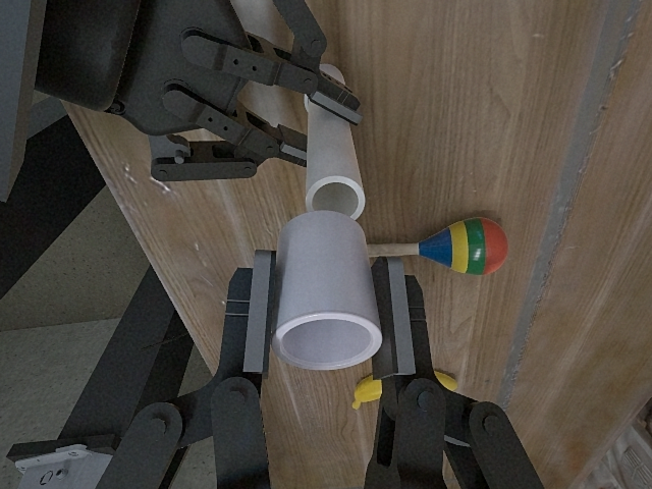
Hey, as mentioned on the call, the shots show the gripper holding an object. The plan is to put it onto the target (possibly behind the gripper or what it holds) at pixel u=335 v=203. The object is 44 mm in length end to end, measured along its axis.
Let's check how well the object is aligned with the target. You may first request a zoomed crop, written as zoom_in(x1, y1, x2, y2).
zoom_in(190, 110, 460, 380)
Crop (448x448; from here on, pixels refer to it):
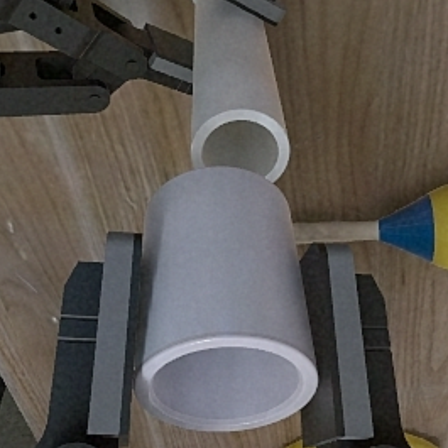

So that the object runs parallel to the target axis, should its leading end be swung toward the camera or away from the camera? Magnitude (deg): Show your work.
If it were straight, the object would be seen about 38° from end-on
It's seen about 45° from end-on
Its tail end leans 45 - 38 = 7° away from the camera, so its leading end points toward the camera
So: away, 7°

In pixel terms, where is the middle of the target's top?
(240, 154)

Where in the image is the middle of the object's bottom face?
(217, 220)

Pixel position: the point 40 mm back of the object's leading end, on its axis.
(225, 372)

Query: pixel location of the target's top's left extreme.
(190, 157)

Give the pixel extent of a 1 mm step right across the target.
3.7

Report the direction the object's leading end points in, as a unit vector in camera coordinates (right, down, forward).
[-0.05, -0.71, 0.70]

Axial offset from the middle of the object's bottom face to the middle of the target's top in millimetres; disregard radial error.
28.0 mm

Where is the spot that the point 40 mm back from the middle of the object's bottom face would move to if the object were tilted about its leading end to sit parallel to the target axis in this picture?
(222, 355)

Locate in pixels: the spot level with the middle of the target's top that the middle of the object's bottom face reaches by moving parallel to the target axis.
(215, 157)
